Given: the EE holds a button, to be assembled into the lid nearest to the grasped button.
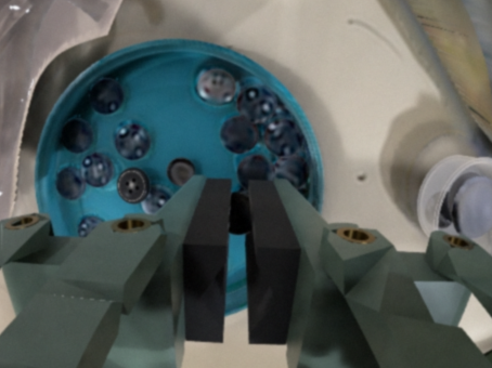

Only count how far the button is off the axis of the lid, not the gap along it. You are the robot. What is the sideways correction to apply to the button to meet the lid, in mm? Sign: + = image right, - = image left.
-23 mm
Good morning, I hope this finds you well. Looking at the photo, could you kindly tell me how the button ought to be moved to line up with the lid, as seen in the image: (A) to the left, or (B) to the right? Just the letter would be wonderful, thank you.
A
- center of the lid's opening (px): [168, 196]
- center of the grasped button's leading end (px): [238, 212]
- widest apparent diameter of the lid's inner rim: 284 px
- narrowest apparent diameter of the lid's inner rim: 271 px
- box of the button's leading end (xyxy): [217, 191, 259, 233]
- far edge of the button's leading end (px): [231, 232]
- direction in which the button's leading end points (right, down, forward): [0.03, -0.24, 0.97]
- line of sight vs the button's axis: 8°
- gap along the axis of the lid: 4 mm
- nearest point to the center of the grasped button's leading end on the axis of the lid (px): [166, 199]
